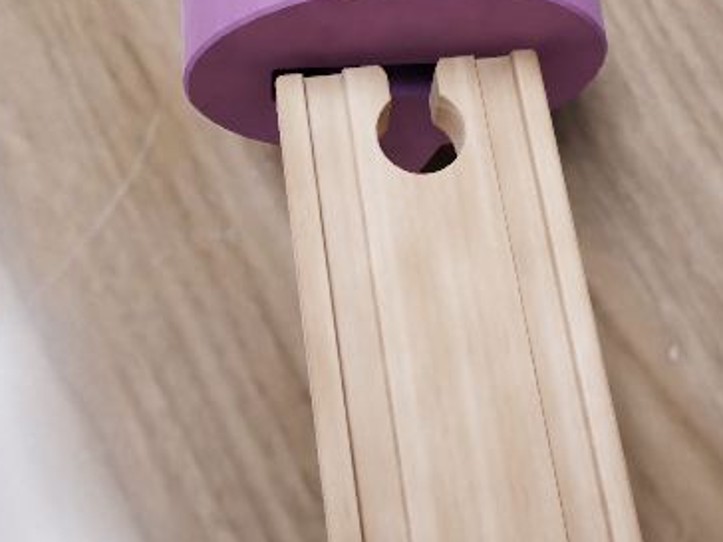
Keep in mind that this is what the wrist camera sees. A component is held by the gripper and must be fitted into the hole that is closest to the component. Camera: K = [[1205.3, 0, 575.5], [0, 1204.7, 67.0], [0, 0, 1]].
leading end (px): (406,76)
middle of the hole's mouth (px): (402,80)
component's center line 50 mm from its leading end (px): (462,407)
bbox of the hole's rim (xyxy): [270, 59, 533, 101]
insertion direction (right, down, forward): [-0.14, -0.91, 0.38]
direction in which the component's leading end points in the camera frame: [-0.21, -0.89, 0.40]
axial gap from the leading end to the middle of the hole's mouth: 2 mm
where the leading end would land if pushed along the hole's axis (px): (405,66)

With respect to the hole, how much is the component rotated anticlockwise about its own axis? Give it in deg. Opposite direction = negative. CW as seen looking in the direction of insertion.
2

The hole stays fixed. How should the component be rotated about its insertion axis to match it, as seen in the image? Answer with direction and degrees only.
clockwise 2 degrees

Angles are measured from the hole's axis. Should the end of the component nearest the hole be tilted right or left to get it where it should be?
right

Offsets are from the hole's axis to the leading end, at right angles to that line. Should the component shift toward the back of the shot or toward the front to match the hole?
Toward the back

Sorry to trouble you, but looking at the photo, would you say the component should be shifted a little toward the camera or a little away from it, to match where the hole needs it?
away

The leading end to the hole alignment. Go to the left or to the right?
left

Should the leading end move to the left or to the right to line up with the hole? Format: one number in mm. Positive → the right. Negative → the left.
-1
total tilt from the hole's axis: 4 degrees
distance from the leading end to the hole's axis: 5 mm
